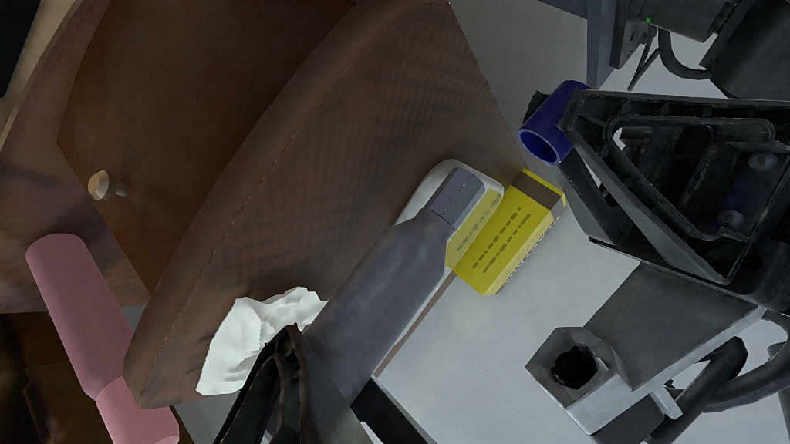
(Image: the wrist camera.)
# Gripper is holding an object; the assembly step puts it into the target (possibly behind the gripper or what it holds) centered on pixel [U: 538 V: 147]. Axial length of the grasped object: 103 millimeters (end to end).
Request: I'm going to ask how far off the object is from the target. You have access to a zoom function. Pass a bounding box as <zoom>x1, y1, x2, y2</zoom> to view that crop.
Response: <zoom>310, 20, 610, 320</zoom>
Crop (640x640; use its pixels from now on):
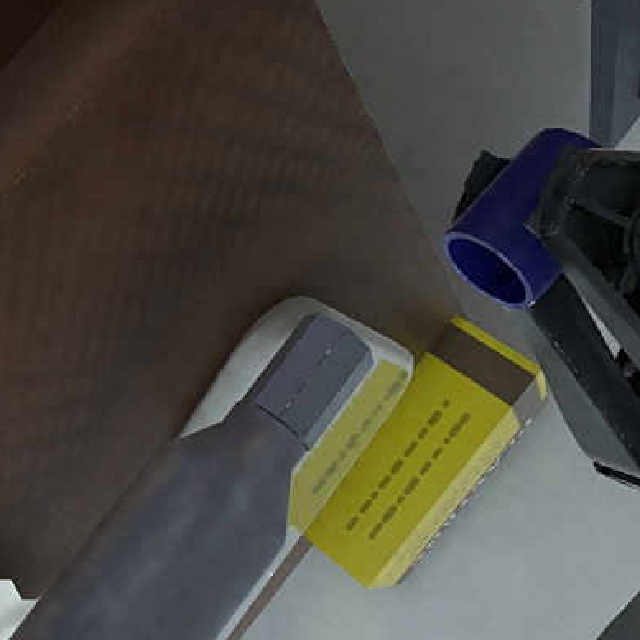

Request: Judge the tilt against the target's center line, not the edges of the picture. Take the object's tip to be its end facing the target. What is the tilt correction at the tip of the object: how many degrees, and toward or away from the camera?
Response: 7° toward the camera

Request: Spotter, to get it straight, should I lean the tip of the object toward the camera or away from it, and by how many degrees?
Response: Toward the camera, 7°

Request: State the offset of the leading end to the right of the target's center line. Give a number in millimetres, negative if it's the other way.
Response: -10

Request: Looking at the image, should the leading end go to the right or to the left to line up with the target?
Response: right

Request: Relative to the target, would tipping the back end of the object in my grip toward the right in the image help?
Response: No

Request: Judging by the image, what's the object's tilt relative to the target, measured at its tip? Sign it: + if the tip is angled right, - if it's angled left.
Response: -6°
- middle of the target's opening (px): (486, 271)
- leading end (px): (339, 339)
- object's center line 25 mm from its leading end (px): (249, 459)
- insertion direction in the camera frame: [0.68, -0.74, 0.00]
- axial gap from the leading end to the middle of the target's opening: 24 mm
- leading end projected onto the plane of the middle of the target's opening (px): (435, 234)
